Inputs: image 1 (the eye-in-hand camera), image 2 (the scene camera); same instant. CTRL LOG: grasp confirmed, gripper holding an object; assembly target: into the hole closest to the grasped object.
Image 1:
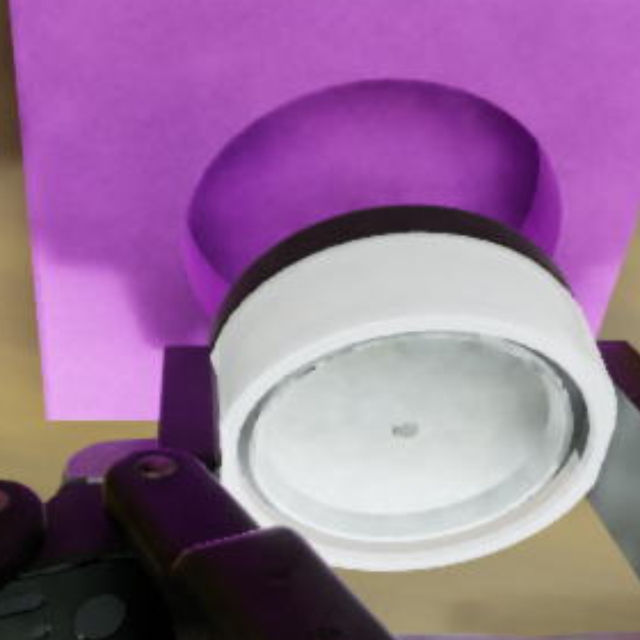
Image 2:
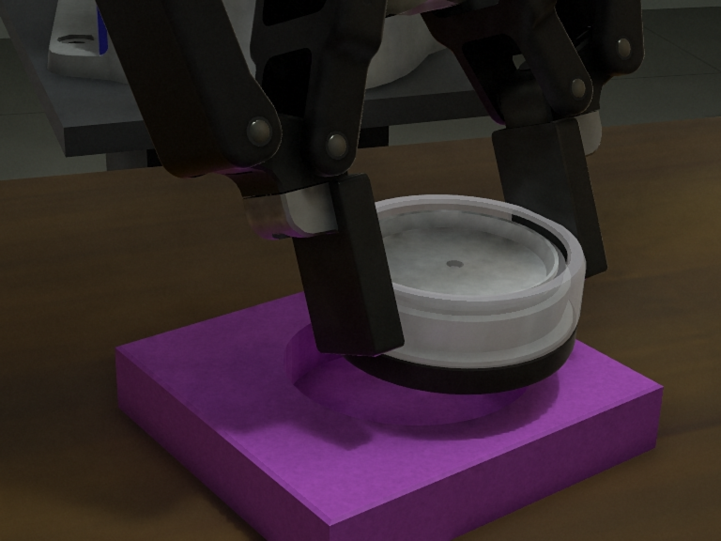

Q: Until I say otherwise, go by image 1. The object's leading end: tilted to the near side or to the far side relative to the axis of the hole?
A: Near side
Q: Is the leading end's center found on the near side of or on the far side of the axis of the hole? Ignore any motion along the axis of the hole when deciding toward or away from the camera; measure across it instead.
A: Far side
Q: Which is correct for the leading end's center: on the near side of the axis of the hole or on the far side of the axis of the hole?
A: Far side
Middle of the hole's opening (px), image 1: (370, 242)
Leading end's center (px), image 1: (388, 343)
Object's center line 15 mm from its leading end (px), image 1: (403, 415)
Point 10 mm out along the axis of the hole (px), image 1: (379, 283)
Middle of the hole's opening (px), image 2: (408, 359)
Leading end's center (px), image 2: (449, 332)
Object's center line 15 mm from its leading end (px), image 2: (454, 275)
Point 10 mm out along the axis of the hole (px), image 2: (409, 323)
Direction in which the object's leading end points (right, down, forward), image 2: [-0.04, 0.90, 0.44]
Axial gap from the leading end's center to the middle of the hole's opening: 12 mm
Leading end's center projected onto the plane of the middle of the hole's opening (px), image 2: (446, 375)
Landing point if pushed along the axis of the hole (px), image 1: (378, 295)
